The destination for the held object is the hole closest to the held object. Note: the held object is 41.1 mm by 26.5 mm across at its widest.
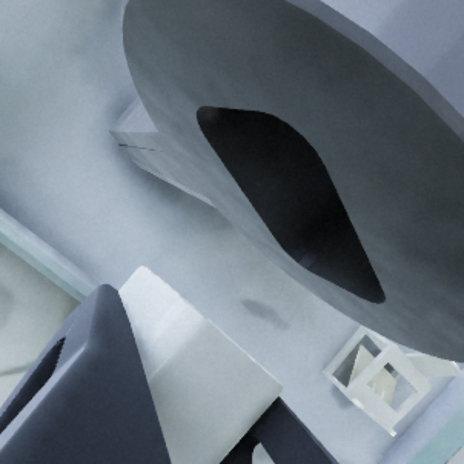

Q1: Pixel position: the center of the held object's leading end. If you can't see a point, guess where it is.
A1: x=216, y=327
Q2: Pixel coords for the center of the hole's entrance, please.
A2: x=294, y=215
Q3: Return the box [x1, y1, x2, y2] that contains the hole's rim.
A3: [196, 106, 384, 303]
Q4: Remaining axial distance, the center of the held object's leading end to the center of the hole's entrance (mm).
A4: 22.6 mm
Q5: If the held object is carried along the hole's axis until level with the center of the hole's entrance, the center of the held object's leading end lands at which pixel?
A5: x=283, y=252
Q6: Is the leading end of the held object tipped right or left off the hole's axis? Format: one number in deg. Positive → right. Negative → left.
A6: -0.9
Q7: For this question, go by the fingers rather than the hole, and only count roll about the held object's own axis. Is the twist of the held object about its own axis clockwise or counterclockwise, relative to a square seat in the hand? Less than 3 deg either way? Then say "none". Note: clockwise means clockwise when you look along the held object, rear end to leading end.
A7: clockwise
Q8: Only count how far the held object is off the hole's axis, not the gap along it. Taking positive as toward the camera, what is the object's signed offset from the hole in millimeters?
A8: -22.5 mm
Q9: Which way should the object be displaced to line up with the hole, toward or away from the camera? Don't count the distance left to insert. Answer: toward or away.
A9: toward
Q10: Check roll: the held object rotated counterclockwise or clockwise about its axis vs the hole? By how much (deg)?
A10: counterclockwise, 3.4 deg
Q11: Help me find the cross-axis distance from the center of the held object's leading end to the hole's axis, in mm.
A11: 22.7 mm
